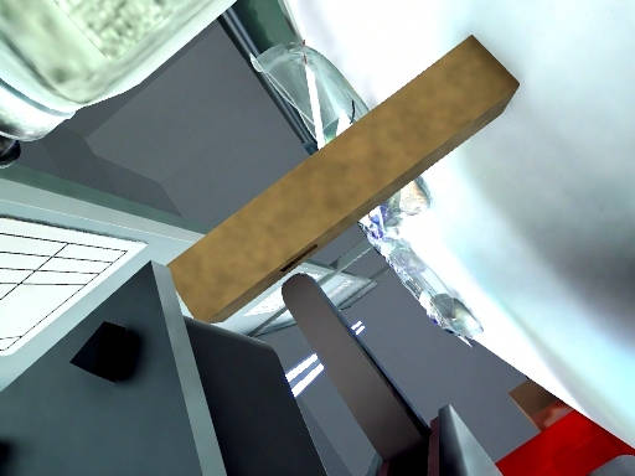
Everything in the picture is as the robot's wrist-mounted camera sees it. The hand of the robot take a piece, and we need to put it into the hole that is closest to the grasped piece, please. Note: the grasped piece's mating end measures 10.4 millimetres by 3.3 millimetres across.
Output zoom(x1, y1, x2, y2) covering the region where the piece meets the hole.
zoom(190, 200, 410, 420)
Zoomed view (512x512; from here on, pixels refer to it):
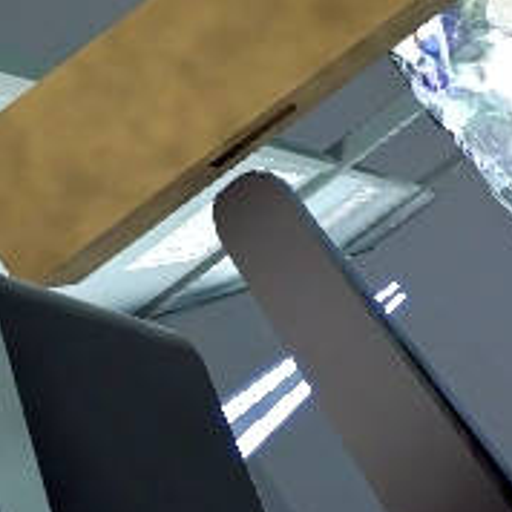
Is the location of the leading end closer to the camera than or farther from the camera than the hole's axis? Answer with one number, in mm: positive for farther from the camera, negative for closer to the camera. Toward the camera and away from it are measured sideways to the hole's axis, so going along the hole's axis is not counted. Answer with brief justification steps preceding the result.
Leading end at (234, 182), hole at (254, 136)
Gap along the axis ≈ 2.5 mm
Pushed straight in, it lands at (221, 165)
Its miss has a component of 4.7 px farther from the camera
Scale that way ≈ 1.76 px/mm
Offset = 4.7 / 1.76 = 2.7 mm
Answer: 2.7
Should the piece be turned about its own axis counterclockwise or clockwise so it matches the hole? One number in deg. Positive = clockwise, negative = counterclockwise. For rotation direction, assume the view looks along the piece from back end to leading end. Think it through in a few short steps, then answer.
Across its leading end, its midline runs from (211, 201) to (256, 162)
Matched to the hole, that would run from (207, 202) to (260, 162)
So it's rolled about 20° counterclockwise
Answer: 20
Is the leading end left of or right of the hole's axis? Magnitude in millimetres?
Left, 4.9 mm
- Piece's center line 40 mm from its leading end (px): (449, 490)
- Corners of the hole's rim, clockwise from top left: (207, 165), (292, 102), (298, 108), (217, 168)
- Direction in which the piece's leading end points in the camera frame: [-0.58, -0.78, 0.23]
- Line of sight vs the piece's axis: 79 degrees
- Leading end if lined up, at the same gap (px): (266, 153)
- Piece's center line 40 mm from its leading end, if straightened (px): (449, 488)
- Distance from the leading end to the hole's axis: 5.6 mm
